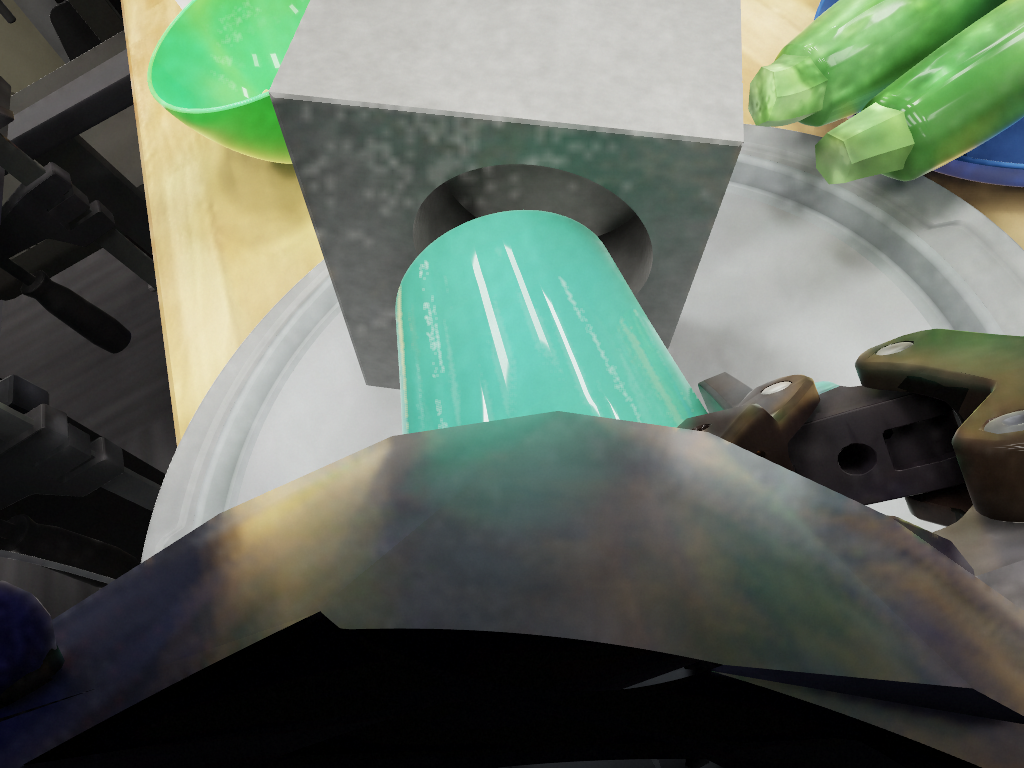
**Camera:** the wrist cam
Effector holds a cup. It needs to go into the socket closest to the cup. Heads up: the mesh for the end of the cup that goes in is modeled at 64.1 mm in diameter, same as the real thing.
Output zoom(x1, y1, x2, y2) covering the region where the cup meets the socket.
zoom(260, 30, 740, 510)
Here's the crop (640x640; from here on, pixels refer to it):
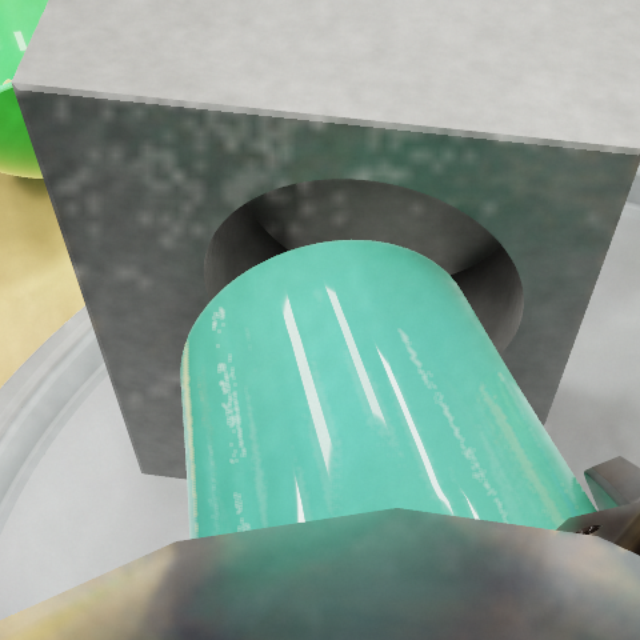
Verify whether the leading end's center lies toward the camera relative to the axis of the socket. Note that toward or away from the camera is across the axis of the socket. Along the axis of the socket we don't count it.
no
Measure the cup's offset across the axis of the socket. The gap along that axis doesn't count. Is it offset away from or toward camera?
Away
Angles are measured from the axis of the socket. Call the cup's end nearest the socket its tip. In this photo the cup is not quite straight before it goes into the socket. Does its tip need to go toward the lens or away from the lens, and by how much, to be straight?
Toward the lens, 7.6°
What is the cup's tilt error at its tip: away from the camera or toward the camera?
The tip is off by 7.6° away from the camera.
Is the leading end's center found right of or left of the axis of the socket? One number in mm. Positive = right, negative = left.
-6.0
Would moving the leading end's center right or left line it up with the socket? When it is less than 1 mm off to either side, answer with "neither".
right
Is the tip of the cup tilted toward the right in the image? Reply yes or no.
no
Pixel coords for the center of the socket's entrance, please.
(361, 300)
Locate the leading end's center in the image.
(324, 341)
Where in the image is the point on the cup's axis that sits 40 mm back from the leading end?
(372, 503)
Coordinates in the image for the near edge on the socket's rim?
(384, 182)
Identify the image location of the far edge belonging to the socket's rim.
(344, 389)
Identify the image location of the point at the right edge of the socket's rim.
(518, 328)
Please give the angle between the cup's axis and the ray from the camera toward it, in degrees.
48.6°
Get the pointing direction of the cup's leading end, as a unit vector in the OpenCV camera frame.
[-0.22, -0.80, 0.56]
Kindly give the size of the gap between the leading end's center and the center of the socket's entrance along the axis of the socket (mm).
10.7 mm
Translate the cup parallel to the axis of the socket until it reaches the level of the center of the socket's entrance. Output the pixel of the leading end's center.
(331, 300)
